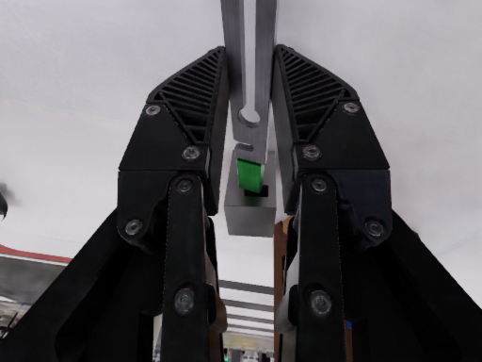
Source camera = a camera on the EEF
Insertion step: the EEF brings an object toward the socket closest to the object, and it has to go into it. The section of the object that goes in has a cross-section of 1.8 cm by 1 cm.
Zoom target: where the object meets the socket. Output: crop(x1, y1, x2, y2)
crop(200, 120, 310, 230)
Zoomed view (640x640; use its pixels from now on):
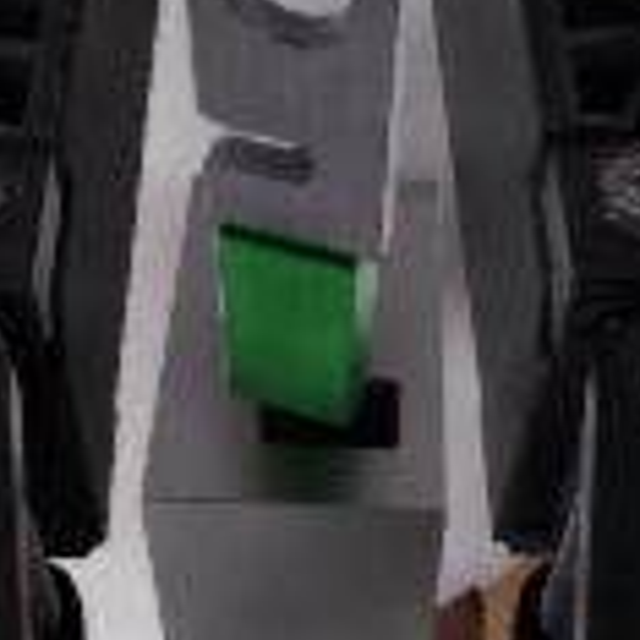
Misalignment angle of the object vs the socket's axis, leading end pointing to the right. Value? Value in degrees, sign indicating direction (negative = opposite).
0
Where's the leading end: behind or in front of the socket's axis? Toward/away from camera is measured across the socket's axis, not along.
Behind
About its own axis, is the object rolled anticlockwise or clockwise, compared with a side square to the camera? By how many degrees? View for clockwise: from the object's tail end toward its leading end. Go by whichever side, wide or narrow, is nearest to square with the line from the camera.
Clockwise, 20°
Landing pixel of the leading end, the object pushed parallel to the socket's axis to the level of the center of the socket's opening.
x=299, y=402
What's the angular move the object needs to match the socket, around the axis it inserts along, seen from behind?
16 degrees counterclockwise
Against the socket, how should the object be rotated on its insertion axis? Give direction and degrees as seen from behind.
Anticlockwise 16°
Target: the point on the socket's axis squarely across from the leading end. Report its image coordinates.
x=327, y=394
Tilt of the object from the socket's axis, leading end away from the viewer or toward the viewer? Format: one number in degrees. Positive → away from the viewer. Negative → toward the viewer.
7
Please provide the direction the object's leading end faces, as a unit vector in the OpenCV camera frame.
[0.04, 0.57, 0.82]
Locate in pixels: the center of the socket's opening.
x=327, y=411
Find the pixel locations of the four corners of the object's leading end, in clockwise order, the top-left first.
x=251, y=340, x=370, y=374, x=348, y=431, x=226, y=395
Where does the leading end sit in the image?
x=298, y=385
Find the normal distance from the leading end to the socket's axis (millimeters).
4.3 mm
